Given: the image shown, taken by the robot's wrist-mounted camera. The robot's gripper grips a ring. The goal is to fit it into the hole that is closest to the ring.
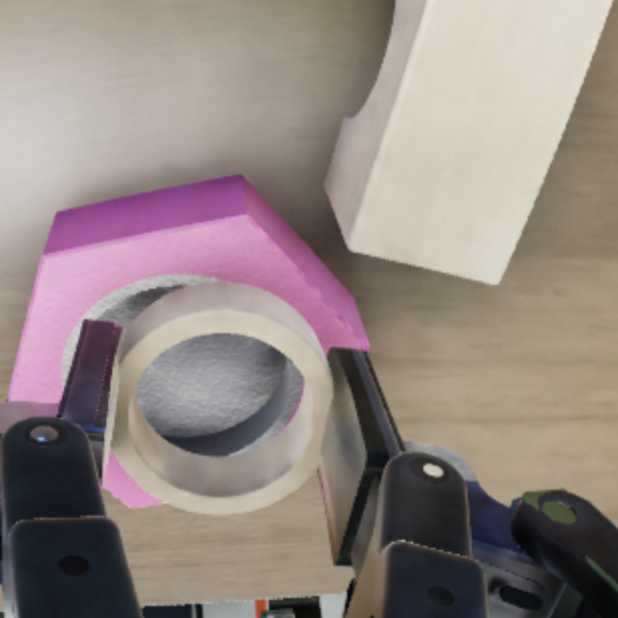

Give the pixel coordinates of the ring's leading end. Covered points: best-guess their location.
(219, 382)
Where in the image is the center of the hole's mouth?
(181, 381)
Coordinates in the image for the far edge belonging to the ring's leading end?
(220, 473)
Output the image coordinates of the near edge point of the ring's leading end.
(218, 280)
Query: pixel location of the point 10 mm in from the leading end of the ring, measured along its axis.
(220, 406)
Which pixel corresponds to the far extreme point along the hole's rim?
(185, 463)
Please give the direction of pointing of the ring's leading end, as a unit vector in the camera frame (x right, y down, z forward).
[0.02, -0.49, 0.87]
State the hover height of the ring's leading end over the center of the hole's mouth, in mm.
5.2
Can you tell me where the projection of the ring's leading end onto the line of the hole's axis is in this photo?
(181, 397)
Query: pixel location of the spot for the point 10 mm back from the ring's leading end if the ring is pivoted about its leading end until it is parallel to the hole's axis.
(221, 415)
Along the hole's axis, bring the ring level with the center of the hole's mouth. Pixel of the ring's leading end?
(218, 367)
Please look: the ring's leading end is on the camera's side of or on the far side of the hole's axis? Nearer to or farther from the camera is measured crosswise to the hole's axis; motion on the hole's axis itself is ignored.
Camera's side
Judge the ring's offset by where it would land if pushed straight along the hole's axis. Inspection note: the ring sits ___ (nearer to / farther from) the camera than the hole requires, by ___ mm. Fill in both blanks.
Nearer to, 3.3 mm
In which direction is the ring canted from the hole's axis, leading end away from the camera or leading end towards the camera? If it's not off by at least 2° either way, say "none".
Away
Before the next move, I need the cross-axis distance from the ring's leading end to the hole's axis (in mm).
7.9
